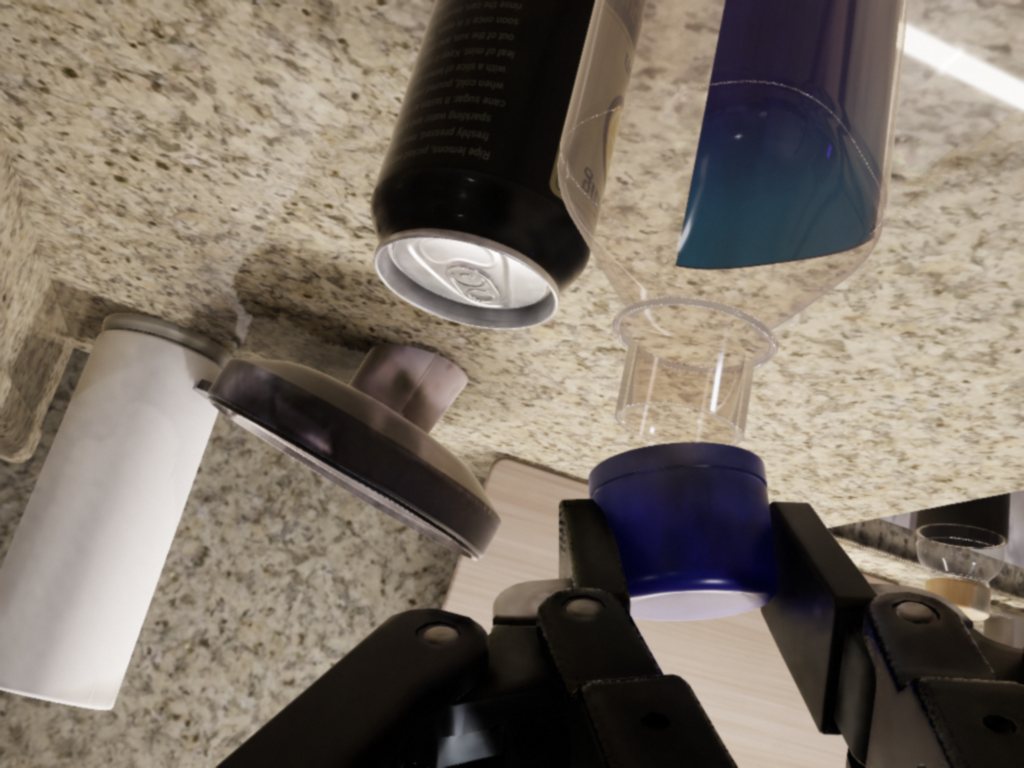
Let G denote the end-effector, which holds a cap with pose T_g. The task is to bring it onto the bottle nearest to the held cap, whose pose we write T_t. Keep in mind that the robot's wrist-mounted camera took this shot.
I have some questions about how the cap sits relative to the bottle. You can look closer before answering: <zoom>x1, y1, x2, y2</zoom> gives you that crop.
<zoom>410, 260, 890, 740</zoom>
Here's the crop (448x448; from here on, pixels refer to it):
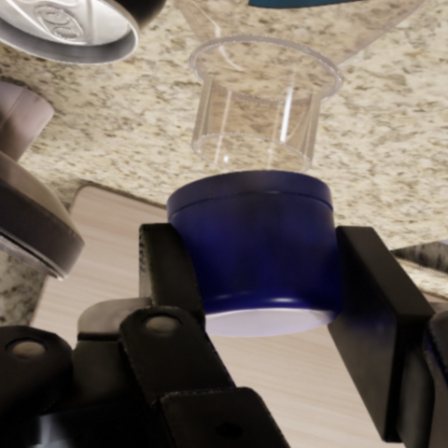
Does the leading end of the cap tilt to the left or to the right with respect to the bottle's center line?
left
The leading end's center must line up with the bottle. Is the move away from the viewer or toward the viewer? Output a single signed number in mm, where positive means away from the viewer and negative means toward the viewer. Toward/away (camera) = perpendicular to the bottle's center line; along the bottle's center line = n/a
+14
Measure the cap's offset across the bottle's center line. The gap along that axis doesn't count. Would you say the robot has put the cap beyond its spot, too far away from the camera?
No
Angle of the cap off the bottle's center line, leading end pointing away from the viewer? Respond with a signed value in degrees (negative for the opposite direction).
+2.9
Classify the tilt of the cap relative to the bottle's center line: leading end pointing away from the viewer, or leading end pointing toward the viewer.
away
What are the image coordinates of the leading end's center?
(247, 198)
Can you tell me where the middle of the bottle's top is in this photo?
(250, 155)
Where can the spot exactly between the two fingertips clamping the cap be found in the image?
(248, 271)
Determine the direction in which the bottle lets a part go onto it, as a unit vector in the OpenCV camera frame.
[0.22, -0.91, 0.34]
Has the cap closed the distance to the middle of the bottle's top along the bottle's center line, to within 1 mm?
no
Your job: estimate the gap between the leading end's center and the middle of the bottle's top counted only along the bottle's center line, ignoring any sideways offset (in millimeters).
14 mm
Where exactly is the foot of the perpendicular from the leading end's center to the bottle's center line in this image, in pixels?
(239, 218)
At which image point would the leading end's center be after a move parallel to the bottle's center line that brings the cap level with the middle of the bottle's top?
(259, 131)
